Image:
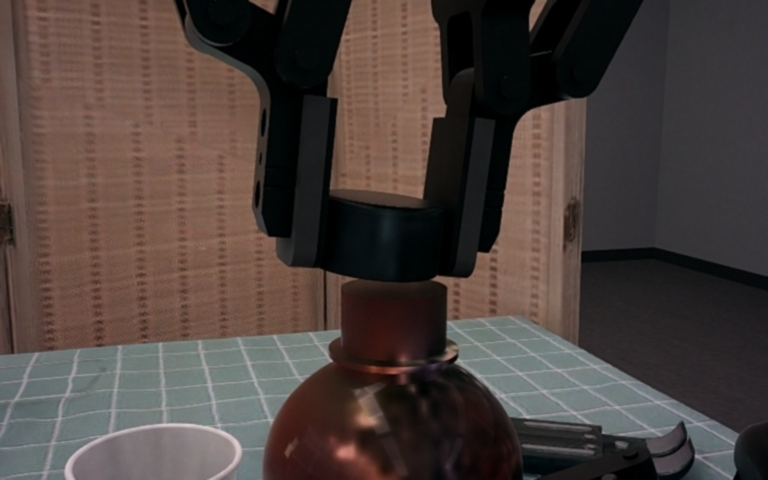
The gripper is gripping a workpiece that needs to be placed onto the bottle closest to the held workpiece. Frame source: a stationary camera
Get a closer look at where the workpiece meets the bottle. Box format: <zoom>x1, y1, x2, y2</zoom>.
<zoom>210, 100, 470, 360</zoom>
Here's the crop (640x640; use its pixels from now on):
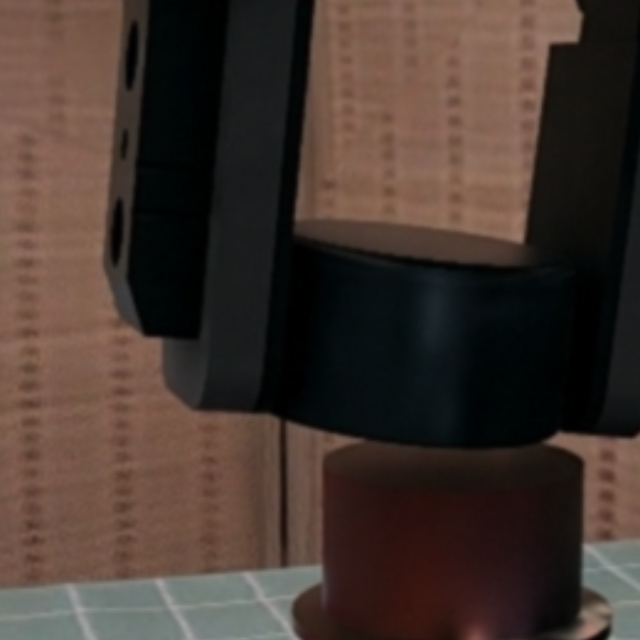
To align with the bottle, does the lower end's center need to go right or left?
right
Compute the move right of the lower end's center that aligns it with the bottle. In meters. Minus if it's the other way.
0.0051
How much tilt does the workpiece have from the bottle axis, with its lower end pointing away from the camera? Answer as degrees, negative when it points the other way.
0
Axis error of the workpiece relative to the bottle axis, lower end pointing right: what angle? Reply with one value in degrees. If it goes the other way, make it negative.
-6
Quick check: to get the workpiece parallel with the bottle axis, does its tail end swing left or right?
left
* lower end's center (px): [400, 410]
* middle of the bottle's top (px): [453, 460]
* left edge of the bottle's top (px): [321, 459]
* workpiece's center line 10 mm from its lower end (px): [413, 308]
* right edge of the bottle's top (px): [585, 461]
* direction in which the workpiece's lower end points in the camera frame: [-0.12, 0.98, 0.17]
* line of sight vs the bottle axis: 77°
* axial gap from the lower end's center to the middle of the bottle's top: 0.0044 m
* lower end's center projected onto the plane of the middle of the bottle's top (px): [400, 455]
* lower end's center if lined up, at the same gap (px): [454, 415]
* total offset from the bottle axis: 0.0055 m
